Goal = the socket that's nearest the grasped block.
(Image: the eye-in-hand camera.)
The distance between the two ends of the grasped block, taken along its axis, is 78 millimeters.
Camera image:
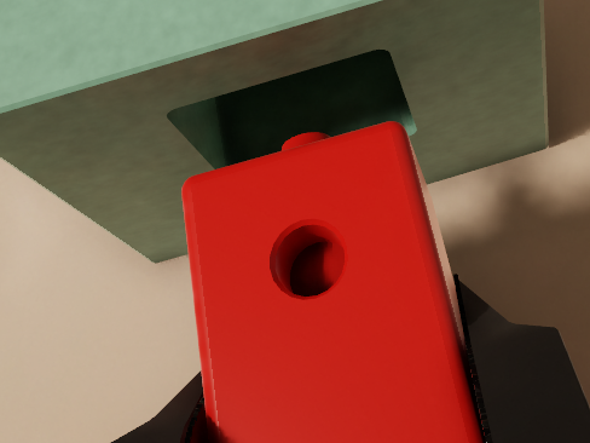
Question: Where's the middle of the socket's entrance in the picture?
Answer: (301,124)
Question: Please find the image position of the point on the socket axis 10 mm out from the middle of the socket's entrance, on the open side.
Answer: (313,177)
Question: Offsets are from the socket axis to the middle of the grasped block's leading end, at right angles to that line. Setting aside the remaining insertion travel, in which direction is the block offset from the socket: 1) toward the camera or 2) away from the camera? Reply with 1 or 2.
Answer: 1
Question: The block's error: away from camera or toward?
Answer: Toward the camera.
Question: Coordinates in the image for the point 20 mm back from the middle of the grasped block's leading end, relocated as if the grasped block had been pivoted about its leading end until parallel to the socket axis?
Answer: (329,254)
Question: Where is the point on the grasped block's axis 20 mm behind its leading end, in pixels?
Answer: (327,253)
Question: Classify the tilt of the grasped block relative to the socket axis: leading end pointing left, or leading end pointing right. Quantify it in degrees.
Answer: 1° right
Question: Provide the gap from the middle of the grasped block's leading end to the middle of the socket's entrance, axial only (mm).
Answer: 4.0
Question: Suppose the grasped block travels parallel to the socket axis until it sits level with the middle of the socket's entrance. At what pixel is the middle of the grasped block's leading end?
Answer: (301,118)
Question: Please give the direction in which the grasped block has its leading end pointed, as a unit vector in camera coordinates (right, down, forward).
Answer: [-0.20, -0.81, 0.55]
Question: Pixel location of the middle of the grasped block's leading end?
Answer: (305,139)
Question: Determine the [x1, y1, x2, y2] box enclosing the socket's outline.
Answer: [162, 46, 418, 187]
